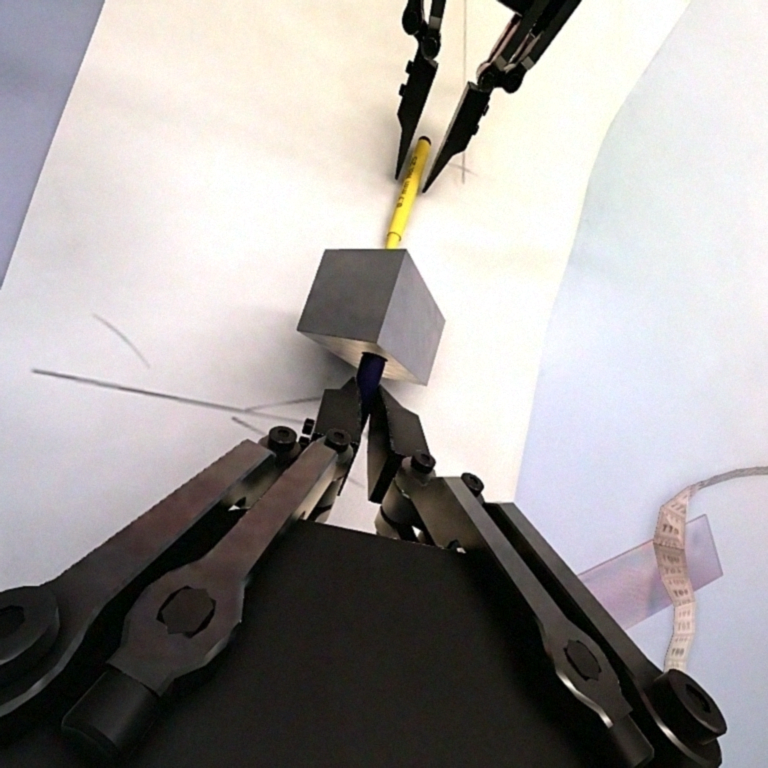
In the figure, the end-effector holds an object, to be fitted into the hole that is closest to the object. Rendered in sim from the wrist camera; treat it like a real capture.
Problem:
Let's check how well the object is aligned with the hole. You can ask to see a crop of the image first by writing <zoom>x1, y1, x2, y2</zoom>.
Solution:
<zoom>320, 320, 420, 420</zoom>
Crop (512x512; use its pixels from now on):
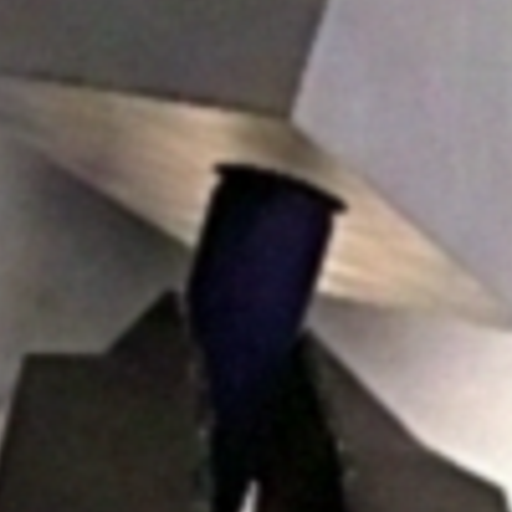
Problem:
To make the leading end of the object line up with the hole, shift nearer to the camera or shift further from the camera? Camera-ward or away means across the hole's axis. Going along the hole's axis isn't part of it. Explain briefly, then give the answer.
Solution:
Leading end at (277, 196), hole at (279, 188)
Gap along the axis ≈ 2.4 mm
Pushed straight in, it lands at (285, 170)
Its miss has a component of 18.7 px nearer to the camera
Scale that way ≈ 2.46 px/mm
Offset = 18.7 / 2.46 = 7.6 mm
Answer: further
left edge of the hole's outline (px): (211, 167)
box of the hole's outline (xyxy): [212, 162, 347, 214]
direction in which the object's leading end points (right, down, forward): [0.28, -0.95, 0.13]
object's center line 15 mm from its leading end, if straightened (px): (225, 359)
